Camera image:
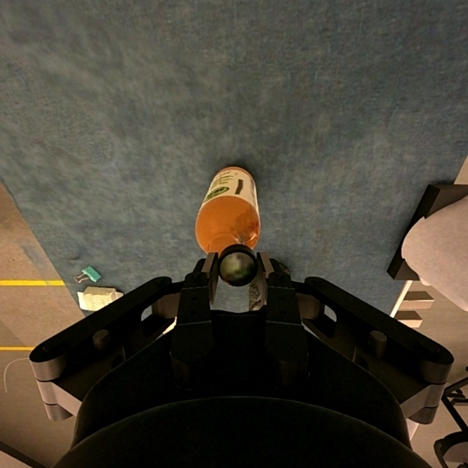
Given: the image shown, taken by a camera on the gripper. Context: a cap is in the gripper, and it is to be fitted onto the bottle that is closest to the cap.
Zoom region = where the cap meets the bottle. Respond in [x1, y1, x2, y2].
[190, 220, 290, 320]
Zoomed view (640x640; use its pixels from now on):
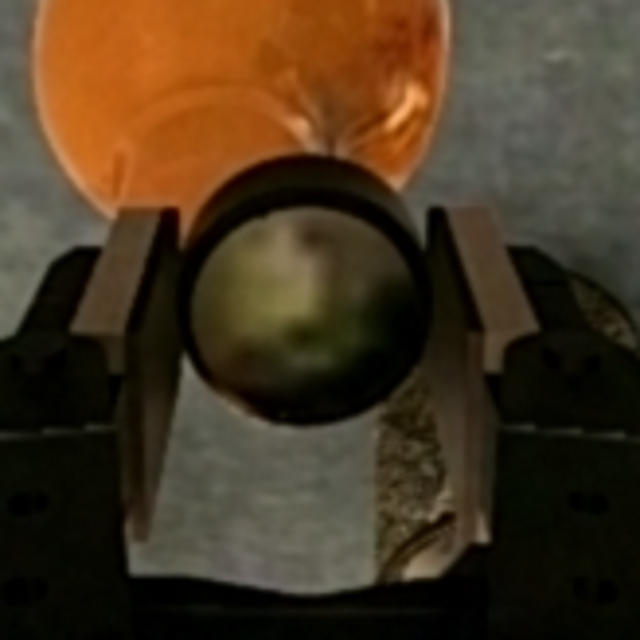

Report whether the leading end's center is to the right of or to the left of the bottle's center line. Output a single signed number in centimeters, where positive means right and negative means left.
1.1

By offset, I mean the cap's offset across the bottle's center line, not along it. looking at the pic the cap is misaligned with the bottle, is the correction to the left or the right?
to the left

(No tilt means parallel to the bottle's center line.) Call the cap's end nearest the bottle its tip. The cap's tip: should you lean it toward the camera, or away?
toward

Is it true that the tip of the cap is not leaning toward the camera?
Yes

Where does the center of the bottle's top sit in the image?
(215, 240)

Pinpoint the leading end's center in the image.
(303, 265)

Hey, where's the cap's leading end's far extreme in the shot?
(291, 377)

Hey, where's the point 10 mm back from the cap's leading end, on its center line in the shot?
(302, 297)

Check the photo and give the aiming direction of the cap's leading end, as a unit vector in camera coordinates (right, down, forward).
[0.03, -0.24, 0.97]

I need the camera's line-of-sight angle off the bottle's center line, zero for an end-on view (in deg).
37°

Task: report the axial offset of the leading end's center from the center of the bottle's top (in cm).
0.5 cm

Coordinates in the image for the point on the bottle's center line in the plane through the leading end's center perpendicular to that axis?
(212, 262)

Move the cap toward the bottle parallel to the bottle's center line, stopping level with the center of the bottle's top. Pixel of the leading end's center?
(304, 243)

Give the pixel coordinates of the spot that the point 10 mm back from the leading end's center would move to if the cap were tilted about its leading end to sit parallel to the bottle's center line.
(301, 318)
